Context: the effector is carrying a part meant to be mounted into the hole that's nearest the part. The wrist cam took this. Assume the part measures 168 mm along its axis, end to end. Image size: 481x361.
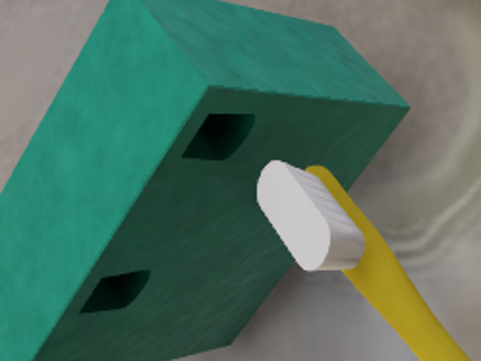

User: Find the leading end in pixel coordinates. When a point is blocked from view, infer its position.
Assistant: (286, 175)
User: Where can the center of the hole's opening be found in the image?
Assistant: (221, 137)
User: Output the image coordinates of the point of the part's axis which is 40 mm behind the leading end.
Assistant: (377, 297)
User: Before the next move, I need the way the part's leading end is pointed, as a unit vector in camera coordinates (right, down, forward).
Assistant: [-0.48, -0.50, 0.72]
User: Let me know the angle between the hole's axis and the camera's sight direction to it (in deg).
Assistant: 57°
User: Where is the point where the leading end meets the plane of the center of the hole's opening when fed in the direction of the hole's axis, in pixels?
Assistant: (243, 122)
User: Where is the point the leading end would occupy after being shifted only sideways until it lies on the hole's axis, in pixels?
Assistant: (263, 191)
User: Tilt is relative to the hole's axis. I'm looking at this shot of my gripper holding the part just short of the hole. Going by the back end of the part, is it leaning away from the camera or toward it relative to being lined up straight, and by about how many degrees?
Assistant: Toward the camera, 19°
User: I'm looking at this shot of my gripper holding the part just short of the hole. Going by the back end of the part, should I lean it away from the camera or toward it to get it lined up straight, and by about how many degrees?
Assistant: Away from the camera, 19°
